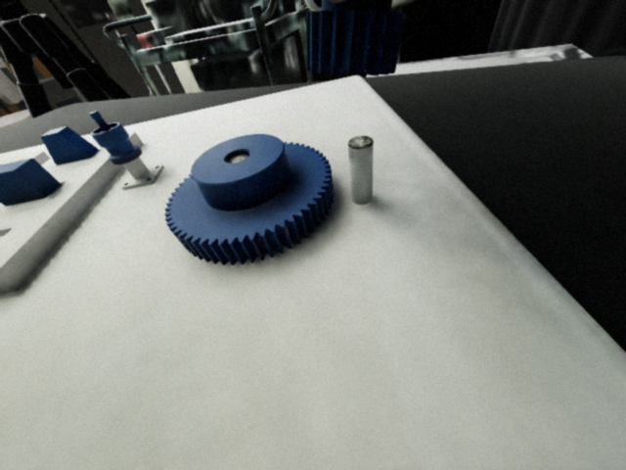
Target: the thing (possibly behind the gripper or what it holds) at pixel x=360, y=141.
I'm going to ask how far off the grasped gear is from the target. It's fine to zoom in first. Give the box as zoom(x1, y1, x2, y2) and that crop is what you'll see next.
zoom(230, 0, 490, 260)
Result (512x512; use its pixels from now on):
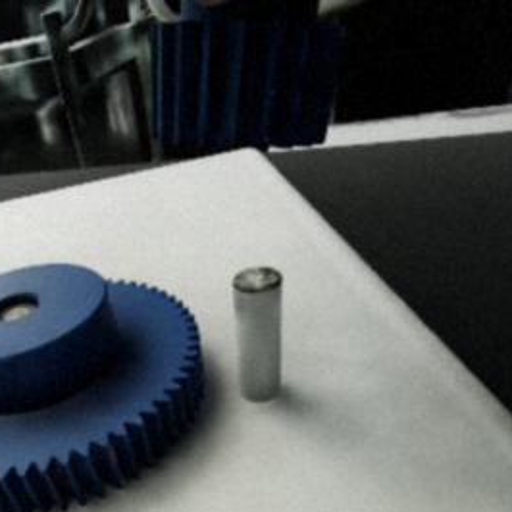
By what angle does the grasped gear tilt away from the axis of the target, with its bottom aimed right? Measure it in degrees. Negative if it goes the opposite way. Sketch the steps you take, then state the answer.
Bottom at (236, 138)
10 mm back along its center line: (246, 32)
If it were straight, that would be at (231, 34)
The difference has a component of 15.0 px right
At about 9.15 px/mm, that's 15.0 / 9.15 = 1.6 mm
Its back end leans asin(1.6 / 10) = 9° that way, so its bottom points left
So: -9
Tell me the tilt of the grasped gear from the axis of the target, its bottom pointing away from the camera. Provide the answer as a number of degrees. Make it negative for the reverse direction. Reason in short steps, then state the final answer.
If it were straight, the grasped gear would be seen about 77° from end-on
It's seen about 85° from end-on
Its back end leans 85 - 77 = 8° away from the camera, so its bottom points towards the camera
So: -8
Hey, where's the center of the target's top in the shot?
(257, 277)
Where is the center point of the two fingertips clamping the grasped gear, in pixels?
(245, 13)
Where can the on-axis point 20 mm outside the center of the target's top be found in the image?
(252, 124)
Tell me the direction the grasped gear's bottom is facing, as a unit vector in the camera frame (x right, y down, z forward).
[-0.01, 0.77, 0.64]
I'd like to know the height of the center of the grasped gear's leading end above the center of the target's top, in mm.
18.9 mm
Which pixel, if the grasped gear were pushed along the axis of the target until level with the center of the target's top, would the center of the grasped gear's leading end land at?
(243, 280)
